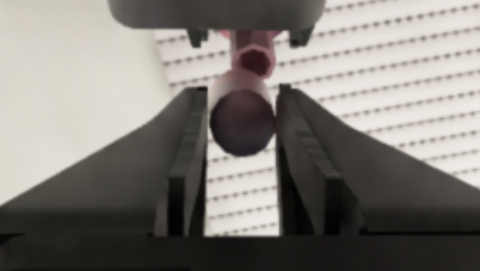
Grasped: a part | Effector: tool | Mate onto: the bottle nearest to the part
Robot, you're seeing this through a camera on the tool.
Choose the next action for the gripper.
Swing the part's back end 24.3 deg further from the camera, pivoting on its leading end. Move the part 4.2 mm to the right and 1.9 mm nearer to the camera. Then slide it straight on.
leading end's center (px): (238, 100)
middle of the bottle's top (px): (253, 64)
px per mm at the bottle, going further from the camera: 3.2
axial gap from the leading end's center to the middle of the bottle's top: 14.4 mm
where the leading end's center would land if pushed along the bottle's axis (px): (238, 70)
